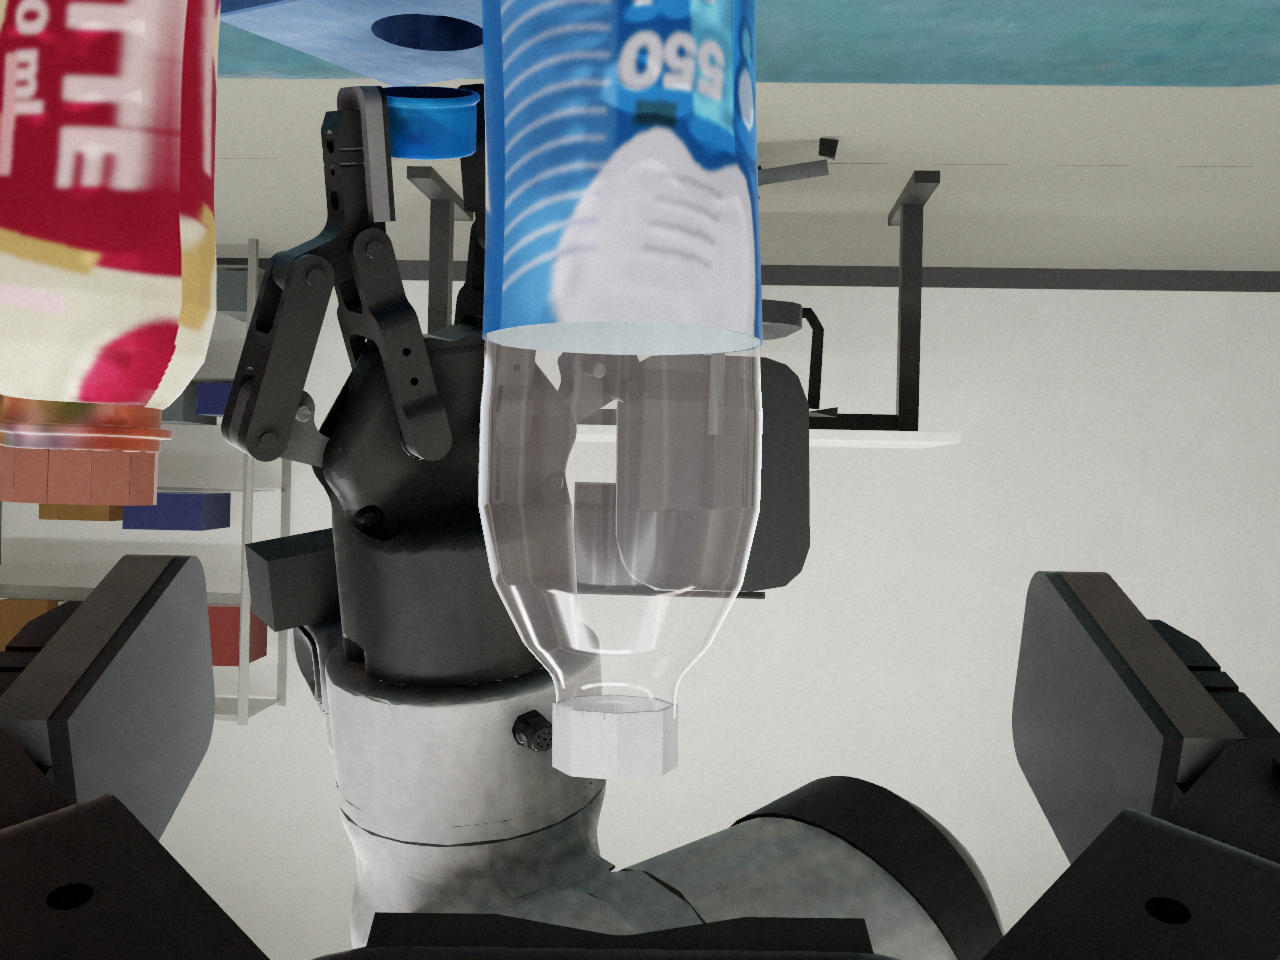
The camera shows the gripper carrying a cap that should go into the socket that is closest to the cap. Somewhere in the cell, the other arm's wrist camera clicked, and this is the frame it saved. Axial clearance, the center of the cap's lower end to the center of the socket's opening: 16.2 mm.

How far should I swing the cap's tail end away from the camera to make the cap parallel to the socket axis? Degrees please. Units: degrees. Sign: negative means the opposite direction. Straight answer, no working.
-20
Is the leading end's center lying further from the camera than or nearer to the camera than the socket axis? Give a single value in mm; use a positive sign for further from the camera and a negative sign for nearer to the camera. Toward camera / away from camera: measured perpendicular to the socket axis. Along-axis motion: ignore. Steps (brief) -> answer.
Leading end at (424, 91), socket at (430, 33)
Gap along the axis ≈ 16.2 mm
Pushed straight in, it lands at (425, 35)
Its miss has a component of 2.6 px further from the camera
Scale that way ≈ 1.06 px/mm
Offset = 2.6 / 1.06 = 2.5 mm
So: 2.5
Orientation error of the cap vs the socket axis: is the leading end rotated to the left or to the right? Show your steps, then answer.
Leading end at (424, 91)
10 mm back along its center line: (424, 126)
If it were straight, that would be at (423, 125)
The difference has a component of 1.3 px to the right
At about 3.46 px/mm, that's 1.3 / 3.46 = 0.4 mm
Its tail end leans asin(0.4 / 10) = 2° that way, so its leading end points to the left
So: left
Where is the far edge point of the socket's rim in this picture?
(429, 50)
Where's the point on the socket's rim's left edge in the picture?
(370, 28)
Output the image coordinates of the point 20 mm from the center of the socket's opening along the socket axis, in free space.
(428, 102)
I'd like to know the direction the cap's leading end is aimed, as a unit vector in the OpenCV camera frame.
[0.04, -0.94, -0.35]
